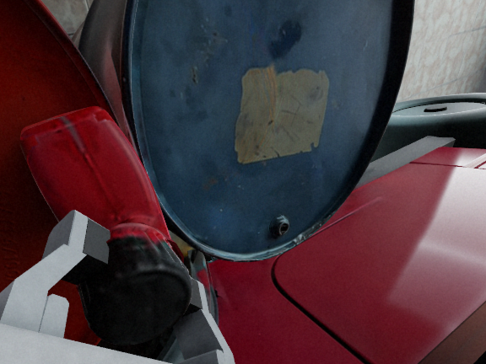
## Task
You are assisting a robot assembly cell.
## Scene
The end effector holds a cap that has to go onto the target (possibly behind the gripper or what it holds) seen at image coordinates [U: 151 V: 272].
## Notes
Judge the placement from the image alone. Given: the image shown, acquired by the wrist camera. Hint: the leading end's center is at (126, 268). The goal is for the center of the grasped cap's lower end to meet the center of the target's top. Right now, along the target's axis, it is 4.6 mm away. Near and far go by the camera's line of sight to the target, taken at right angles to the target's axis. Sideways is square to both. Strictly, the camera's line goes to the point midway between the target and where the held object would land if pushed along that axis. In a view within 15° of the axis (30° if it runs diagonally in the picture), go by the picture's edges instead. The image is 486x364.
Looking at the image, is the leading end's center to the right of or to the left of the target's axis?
left

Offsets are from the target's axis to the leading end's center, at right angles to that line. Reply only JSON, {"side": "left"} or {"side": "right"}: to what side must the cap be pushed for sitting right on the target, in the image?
{"side": "right"}

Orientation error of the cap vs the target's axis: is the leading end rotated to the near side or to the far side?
near side

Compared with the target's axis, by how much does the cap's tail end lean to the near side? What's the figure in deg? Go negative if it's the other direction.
-3

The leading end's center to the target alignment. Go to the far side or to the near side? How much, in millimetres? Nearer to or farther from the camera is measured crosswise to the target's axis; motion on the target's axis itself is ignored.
14.7 mm to the far side

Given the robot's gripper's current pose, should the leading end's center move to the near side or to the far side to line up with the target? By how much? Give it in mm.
14.7 mm to the far side

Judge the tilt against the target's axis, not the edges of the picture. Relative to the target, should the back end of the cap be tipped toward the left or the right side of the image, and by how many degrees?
Toward the right side, 6 degrees

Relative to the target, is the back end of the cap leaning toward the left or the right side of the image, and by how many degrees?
Toward the left side, 6 degrees

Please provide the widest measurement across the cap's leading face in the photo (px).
101

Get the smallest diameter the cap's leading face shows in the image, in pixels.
79

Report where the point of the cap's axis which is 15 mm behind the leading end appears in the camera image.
(136, 288)

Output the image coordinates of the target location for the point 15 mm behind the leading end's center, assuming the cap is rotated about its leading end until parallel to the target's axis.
(138, 284)

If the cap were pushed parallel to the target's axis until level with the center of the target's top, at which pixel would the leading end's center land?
(122, 263)
